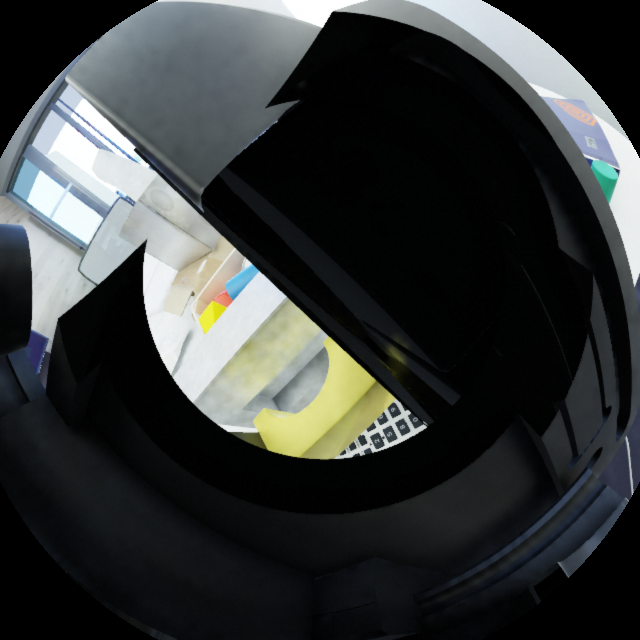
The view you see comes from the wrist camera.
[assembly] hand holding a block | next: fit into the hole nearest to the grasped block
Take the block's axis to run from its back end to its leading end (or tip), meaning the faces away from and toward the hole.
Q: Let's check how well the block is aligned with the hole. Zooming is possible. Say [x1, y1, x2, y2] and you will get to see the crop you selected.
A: [260, 230, 500, 470]
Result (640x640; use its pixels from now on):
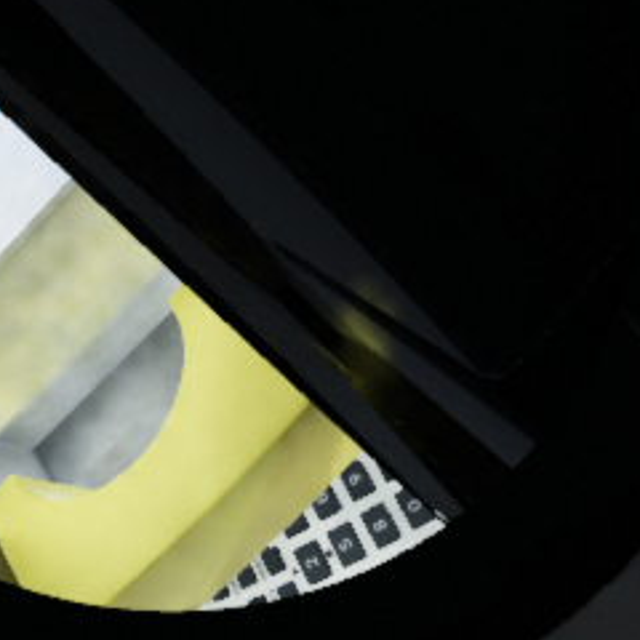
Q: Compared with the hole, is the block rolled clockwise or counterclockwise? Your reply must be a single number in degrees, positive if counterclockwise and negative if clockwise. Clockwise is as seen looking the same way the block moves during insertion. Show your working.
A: Across its leading end, its midline runs from x=38, y=517 to x=248, y=282
Matched to the hole, that would run from x=30, y=515 to x=254, y=287
So it's rolled about 4° counterclockwise
=> 4
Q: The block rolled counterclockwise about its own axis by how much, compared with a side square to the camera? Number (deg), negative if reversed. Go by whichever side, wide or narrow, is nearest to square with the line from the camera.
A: 22
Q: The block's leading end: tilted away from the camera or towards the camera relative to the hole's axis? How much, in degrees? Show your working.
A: Leading end at x=136, y=410
20 mm back along its center line: x=198, y=494
If it were straight, that would be at x=201, y=497
The difference has a component of 4.0 px towards the camera
At about 1.97 px/mm, that's 4.0 / 1.97 = 2.0 mm
Its back end leans asin(2.0 / 20) = 6° that way, so its leading end points away from the camera
=> 6° away
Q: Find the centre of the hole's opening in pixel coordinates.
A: x=118, y=383
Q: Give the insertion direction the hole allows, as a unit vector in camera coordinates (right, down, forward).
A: [-0.54, -0.58, 0.62]
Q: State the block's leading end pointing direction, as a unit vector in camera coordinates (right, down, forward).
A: [-0.51, -0.52, 0.69]
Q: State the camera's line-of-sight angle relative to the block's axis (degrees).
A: 56
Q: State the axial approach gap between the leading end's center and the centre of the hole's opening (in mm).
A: 6.5
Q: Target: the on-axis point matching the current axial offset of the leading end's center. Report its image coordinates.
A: x=137, y=409
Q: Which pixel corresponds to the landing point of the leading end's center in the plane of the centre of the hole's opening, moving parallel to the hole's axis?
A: x=117, y=383
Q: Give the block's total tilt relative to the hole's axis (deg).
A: 6
